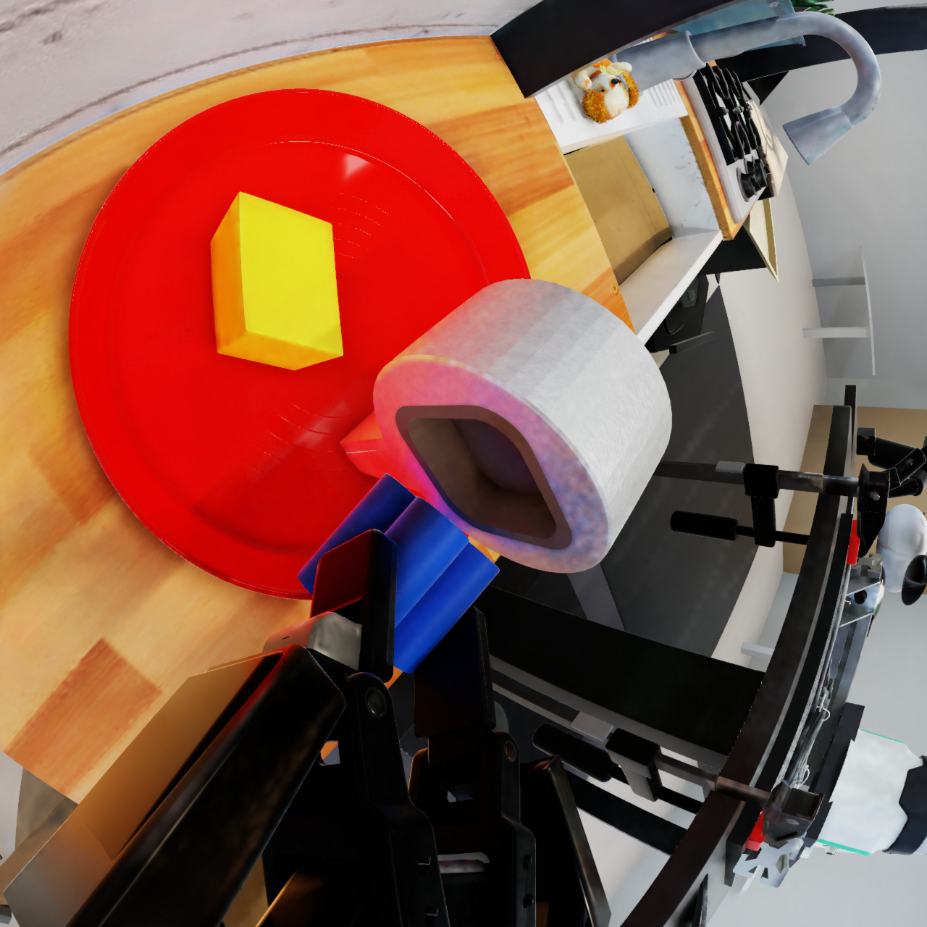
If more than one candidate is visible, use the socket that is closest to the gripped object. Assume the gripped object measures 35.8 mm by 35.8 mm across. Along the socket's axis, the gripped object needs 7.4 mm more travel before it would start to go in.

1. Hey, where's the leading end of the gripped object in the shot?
[442, 522]

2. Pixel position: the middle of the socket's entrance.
[479, 479]

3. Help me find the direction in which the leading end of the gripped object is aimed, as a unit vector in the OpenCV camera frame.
[0.64, -0.74, 0.20]

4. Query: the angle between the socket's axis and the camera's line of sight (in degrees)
63°

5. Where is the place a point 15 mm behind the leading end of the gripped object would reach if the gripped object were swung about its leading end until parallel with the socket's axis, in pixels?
[408, 560]

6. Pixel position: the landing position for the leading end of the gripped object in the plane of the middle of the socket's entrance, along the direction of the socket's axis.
[457, 504]

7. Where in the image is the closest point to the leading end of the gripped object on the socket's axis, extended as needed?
[461, 499]

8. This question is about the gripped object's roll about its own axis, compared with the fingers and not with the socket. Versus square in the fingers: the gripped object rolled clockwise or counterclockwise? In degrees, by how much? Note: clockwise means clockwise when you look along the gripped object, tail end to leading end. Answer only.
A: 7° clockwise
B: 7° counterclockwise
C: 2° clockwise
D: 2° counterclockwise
A

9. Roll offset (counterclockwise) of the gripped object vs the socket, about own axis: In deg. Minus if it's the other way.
-7

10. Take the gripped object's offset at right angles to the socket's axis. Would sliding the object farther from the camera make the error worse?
Yes

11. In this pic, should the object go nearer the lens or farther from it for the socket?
Nearer

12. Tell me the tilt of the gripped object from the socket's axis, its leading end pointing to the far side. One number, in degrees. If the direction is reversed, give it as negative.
-16
